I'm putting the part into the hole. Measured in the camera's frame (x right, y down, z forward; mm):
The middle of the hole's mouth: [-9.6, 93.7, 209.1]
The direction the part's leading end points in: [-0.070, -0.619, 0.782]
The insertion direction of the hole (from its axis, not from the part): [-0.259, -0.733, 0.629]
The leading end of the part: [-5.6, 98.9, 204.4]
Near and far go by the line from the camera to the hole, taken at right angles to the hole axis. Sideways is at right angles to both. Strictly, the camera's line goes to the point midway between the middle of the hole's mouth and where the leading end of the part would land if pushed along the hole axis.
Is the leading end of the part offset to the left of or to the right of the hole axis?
Right
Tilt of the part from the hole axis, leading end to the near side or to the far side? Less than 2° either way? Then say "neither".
Far side
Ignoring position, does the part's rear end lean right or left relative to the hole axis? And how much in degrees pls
Left, 10°
